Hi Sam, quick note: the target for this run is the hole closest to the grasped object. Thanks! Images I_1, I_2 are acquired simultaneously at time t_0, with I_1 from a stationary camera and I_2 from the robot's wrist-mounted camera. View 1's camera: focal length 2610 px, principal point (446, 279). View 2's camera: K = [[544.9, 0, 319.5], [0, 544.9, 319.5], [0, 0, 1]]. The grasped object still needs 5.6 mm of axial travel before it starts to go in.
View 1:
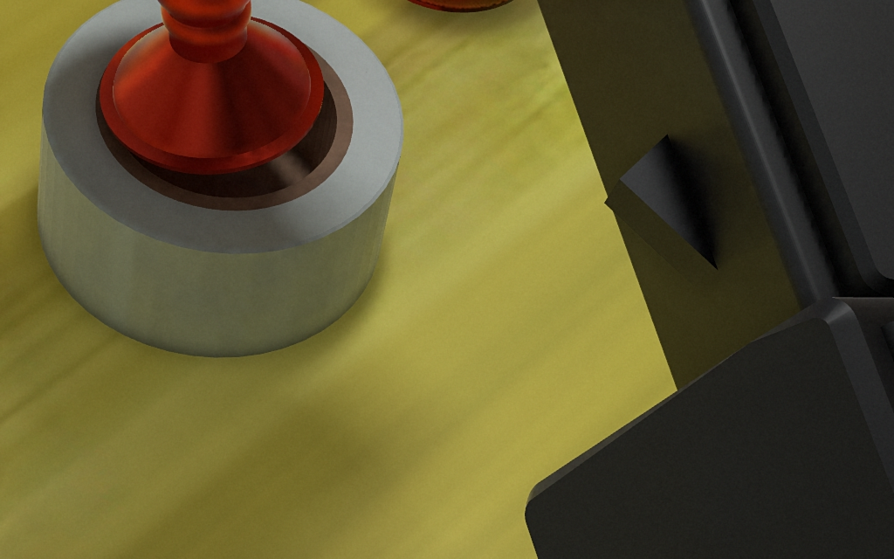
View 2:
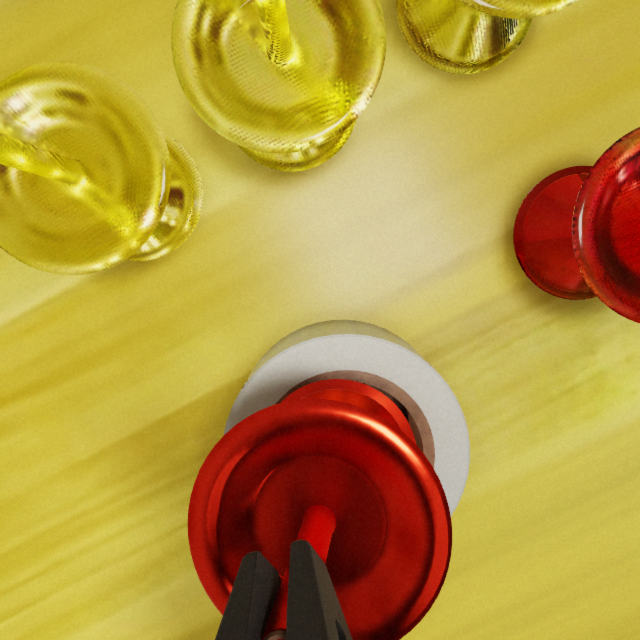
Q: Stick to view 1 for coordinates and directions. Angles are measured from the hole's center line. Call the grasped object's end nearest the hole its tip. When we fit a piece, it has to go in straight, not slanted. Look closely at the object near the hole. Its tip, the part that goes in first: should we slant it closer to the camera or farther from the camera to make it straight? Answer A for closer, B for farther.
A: B
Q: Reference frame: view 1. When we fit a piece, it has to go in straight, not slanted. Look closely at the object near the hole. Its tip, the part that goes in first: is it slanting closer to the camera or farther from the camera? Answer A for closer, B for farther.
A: A
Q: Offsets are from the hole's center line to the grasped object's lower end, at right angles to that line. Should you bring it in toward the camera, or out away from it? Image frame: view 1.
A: In toward the camera
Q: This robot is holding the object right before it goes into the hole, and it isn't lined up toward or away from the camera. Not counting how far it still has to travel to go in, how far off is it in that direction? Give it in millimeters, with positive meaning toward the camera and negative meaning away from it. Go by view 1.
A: -1 mm
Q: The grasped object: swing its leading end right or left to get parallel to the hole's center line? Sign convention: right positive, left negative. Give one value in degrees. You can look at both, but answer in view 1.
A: -8
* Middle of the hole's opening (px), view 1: (225, 111)
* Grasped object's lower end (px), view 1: (212, 94)
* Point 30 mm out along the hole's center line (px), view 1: (234, 40)
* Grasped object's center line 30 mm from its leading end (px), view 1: (206, 18)
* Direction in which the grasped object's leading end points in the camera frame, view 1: [-0.02, 0.66, 0.75]
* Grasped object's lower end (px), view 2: (337, 456)
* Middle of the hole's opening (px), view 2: (346, 457)
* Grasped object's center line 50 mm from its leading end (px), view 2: (325, 499)
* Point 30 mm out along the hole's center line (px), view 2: (349, 487)
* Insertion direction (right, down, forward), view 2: [0.00, -0.12, 0.99]
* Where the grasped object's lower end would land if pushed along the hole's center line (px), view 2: (337, 451)
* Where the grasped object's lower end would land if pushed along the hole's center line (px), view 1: (210, 107)
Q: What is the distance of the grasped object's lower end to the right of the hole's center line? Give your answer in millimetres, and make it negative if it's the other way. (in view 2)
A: -3
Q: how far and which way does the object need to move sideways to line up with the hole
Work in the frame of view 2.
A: 3 mm right
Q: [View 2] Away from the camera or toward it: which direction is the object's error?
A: Toward the camera.
